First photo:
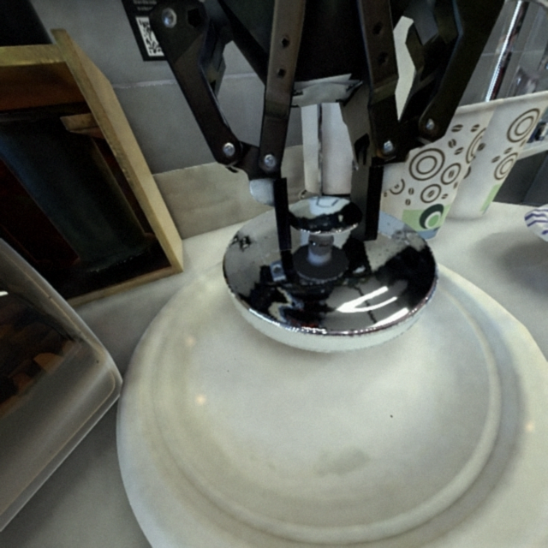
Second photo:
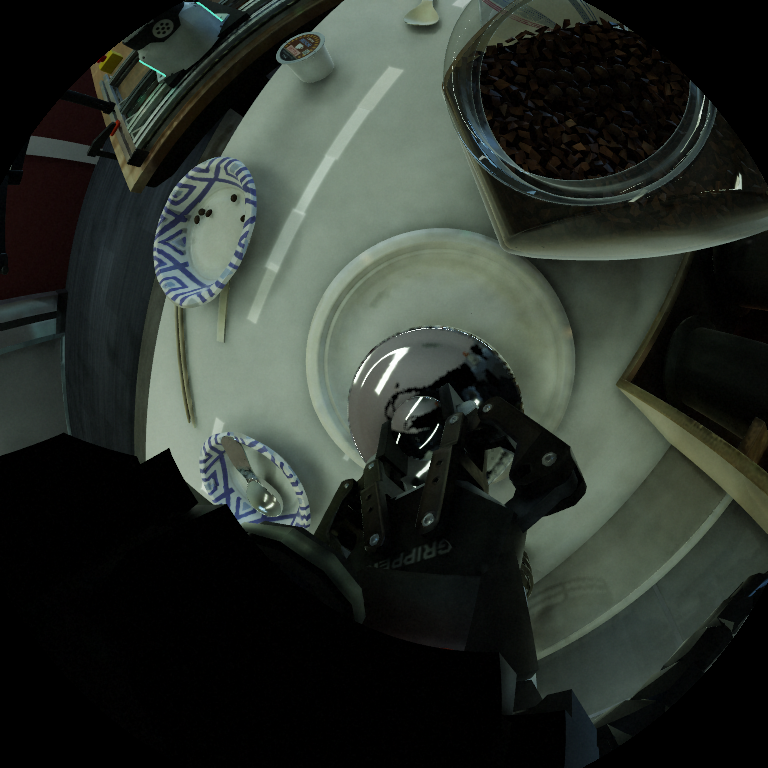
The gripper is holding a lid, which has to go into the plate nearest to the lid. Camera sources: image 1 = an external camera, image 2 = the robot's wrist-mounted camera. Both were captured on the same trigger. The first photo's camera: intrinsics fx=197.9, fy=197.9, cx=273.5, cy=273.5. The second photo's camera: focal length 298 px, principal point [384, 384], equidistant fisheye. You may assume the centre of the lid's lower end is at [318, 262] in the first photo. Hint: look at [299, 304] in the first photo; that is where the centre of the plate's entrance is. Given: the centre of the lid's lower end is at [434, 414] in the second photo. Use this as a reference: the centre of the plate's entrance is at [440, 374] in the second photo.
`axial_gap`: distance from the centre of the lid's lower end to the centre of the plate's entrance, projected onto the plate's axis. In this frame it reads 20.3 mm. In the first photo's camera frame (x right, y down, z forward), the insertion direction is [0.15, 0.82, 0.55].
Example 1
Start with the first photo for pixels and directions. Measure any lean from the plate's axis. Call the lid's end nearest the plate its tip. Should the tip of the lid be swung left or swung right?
It should be swung right.
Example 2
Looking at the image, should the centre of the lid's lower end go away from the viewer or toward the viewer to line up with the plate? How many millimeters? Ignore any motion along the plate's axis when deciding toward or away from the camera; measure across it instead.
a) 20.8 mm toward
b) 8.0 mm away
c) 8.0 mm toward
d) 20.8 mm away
a
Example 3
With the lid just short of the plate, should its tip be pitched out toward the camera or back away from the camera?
Out toward the camera
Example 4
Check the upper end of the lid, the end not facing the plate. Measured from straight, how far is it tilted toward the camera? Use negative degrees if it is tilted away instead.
10°
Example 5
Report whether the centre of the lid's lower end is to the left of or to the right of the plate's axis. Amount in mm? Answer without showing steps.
15.4 mm right
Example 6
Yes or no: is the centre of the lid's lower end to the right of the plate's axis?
Yes
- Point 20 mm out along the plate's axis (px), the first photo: [296, 281]
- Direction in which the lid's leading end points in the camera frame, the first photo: [0.09, 0.71, 0.70]
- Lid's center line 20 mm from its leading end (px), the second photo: [428, 421]
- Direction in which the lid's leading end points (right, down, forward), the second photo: [0.34, -0.15, 0.93]
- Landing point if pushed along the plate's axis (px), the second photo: [435, 405]
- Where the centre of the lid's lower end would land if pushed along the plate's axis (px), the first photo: [319, 285]
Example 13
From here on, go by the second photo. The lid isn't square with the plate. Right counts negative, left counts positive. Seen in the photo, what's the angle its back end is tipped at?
9°
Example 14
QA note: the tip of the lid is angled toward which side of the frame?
Right
